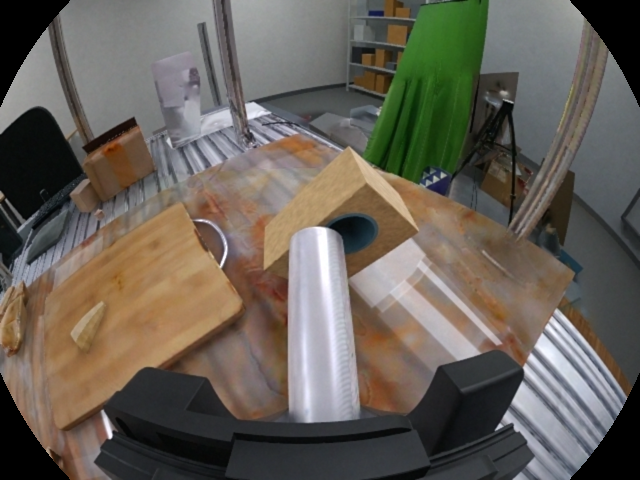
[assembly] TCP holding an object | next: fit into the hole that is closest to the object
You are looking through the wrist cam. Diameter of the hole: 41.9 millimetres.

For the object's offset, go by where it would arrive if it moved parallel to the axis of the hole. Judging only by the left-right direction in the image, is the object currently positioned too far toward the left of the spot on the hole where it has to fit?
Yes

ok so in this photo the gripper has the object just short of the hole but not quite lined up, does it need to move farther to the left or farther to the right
farther to the right

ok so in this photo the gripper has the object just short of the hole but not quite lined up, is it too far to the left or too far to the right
too far to the left

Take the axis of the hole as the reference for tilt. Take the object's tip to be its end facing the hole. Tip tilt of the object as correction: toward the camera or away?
As correction, the tip should be tilted 5° away from the camera.

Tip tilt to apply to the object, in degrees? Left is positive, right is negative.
+6°

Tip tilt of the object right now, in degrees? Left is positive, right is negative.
-6°

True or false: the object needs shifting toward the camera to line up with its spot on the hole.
False

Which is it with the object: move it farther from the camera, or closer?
Move it farther from the camera, 5.2 mm.
